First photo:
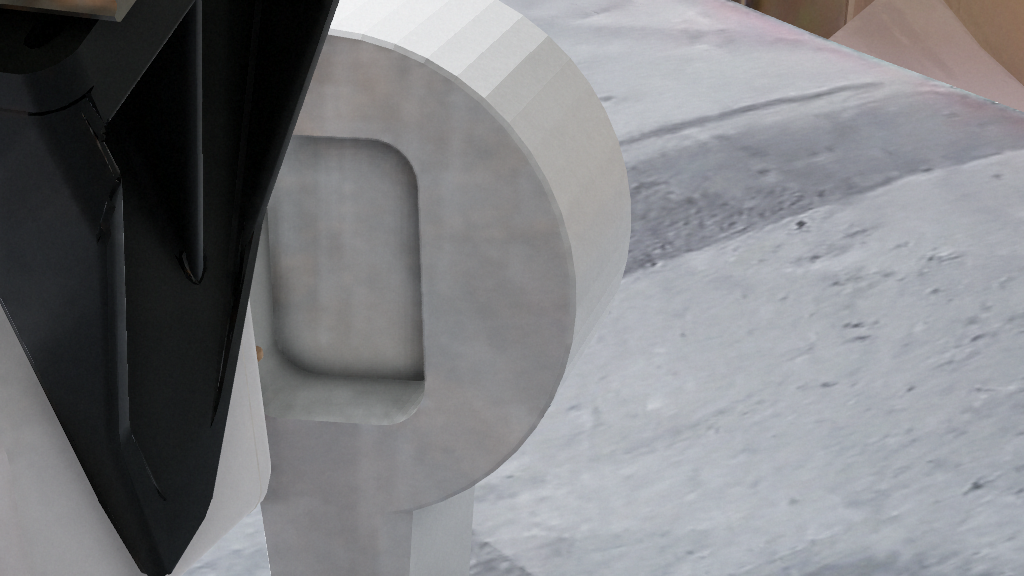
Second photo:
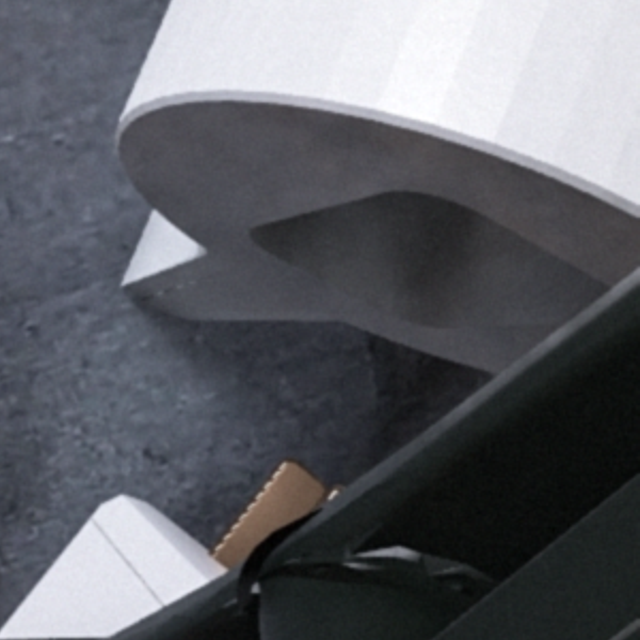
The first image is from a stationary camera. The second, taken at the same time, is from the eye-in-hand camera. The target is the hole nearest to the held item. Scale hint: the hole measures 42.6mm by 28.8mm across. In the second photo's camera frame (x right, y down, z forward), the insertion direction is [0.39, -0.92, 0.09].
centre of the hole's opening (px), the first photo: (323, 281)
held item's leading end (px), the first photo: (241, 305)
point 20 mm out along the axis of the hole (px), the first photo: (277, 327)
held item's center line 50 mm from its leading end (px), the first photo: (11, 491)
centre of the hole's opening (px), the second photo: (419, 270)
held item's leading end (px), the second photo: (333, 484)
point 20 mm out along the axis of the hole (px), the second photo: (352, 438)
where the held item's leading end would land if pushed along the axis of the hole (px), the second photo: (426, 255)
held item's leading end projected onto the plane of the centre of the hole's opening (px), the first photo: (303, 246)
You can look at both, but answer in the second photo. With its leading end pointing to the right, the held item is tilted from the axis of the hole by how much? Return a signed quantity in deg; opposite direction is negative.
+16
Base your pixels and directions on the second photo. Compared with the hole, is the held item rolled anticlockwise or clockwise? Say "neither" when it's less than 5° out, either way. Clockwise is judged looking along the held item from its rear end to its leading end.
neither
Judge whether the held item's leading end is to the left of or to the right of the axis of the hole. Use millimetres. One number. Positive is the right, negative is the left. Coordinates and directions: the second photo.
0
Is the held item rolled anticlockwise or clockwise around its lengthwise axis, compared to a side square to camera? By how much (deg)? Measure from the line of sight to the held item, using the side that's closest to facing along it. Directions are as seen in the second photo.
clockwise, 28°
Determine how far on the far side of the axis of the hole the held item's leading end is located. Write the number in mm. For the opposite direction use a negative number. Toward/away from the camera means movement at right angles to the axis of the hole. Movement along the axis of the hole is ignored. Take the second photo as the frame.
-6
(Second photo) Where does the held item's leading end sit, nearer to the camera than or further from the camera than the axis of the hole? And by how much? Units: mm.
nearer, 6 mm
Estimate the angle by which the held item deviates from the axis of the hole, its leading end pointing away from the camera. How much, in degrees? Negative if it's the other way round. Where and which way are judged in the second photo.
-1
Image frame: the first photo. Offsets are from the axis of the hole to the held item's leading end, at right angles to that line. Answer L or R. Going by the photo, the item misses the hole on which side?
L
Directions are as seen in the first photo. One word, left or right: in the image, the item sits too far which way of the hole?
left
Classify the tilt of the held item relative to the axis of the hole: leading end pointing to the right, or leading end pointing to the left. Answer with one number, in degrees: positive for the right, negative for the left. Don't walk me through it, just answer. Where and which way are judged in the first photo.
+14
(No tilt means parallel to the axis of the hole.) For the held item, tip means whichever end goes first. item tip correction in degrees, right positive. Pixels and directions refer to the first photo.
-14
